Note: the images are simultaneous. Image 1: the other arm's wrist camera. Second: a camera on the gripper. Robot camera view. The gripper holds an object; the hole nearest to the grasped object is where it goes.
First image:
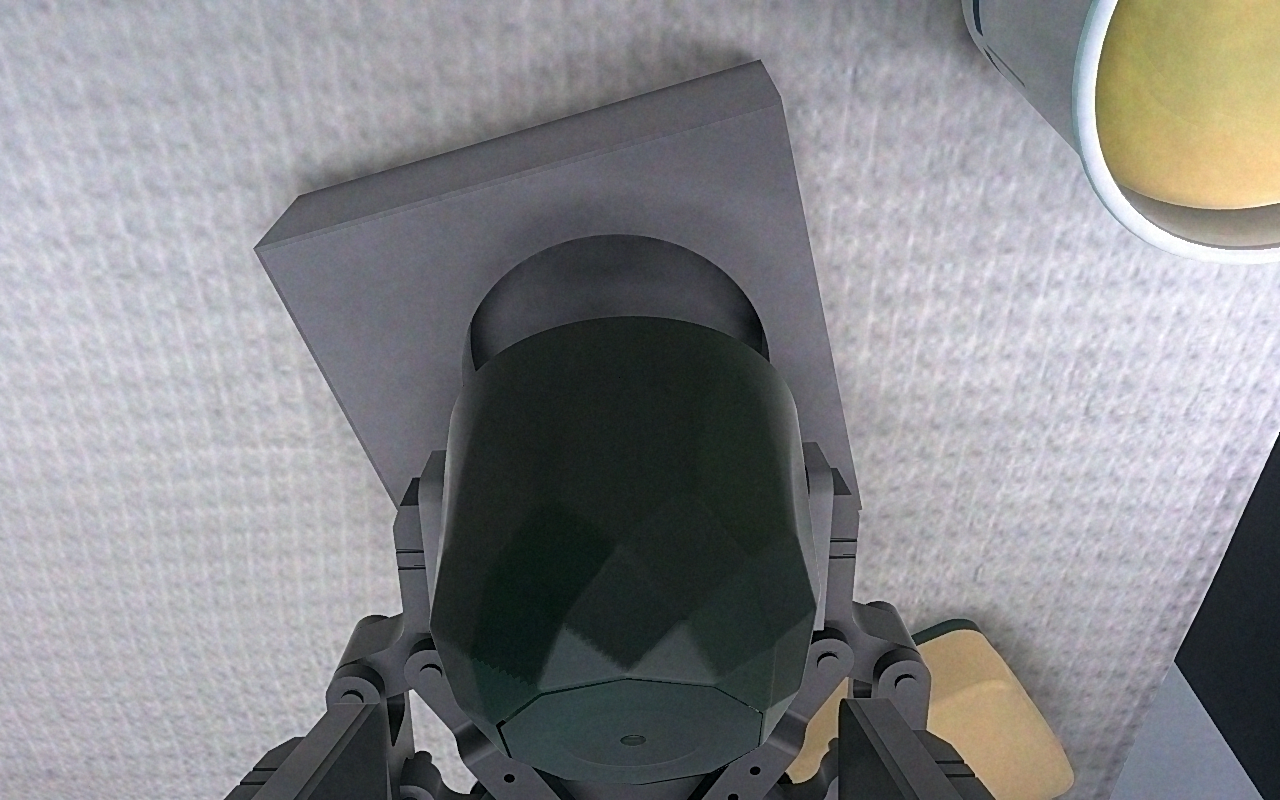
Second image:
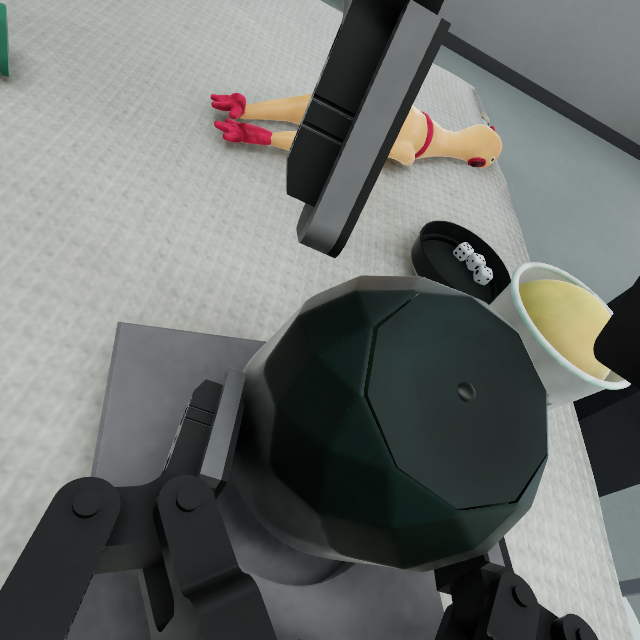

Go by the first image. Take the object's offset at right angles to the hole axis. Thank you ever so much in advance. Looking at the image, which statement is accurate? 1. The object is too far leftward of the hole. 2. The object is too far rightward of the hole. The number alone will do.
2
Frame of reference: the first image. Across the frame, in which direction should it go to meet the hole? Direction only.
left
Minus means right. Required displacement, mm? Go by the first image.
2.1 mm
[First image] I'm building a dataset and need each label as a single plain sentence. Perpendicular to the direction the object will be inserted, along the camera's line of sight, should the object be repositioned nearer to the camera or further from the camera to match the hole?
It should be repositioned further from the camera.
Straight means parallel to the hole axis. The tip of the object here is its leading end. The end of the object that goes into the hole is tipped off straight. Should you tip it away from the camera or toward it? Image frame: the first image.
away
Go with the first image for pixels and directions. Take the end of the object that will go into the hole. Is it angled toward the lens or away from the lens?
Toward the lens
